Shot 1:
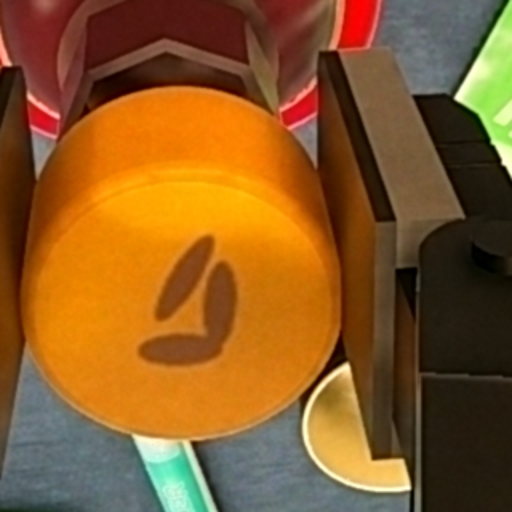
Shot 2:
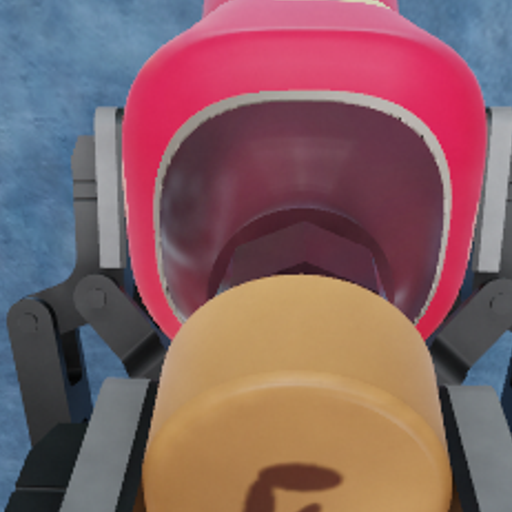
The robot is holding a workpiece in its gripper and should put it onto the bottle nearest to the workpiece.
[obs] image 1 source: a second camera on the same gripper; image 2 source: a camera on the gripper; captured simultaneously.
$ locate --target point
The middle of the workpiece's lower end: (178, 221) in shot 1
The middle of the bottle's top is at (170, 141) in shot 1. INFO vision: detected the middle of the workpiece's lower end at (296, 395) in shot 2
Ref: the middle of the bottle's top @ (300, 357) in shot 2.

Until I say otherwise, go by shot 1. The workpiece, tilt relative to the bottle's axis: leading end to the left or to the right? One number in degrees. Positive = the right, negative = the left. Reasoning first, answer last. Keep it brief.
Leading end at (178, 221)
10 mm back along its center line: (181, 270)
If it were straight, that would be at (180, 279)
The difference has a component of 0.7 px to the right
At about 10.37 px/mm, that's 0.7 / 10.37 = 0.1 mm
Its rear end leans asin(0.1 / 10) = 1° that way, so its leading end points to the left
Answer: -1
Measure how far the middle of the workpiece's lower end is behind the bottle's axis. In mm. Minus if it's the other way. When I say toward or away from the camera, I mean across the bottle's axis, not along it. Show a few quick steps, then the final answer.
Shot 1: leading end at (178, 221), bottle at (170, 141)
Shot 2: leading end at (296, 395), bottle at (300, 357)
Let g be the gap along the axis, d the offset away from shot 1's camera, and s the offset to the right in shot 1
s ≈ 0.7 mm
In shot 1 it looks 8.3 mm out along the axis: 0.51 g + 0.86 d = 8.3
In shot 2 it looks 4.2 mm out along the axis: 0.48 g - 0.88 d - 0.06 s = 4.2
Solving: g = 12.7 mm, d = 2.1 mm
Answer: 2.1
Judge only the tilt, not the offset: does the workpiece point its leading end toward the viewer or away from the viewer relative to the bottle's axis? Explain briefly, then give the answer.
If it were straight, the workpiece would be seen about 34° from end-on
It's seen about 28° from end-on
Its rear end leans 34 - 28 = 6° toward the viewer, so its leading end points away from the viewer
Answer: away
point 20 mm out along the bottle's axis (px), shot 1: (172, 246)
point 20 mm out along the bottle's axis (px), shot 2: (301, 447)
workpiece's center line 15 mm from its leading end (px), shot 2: (294, 486)
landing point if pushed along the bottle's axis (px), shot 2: (296, 342)
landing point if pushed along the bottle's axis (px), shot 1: (176, 156)
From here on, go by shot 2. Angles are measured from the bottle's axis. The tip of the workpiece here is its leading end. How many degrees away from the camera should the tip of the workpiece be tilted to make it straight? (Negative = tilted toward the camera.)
6°
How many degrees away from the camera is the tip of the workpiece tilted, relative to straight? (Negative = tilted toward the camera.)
-6°
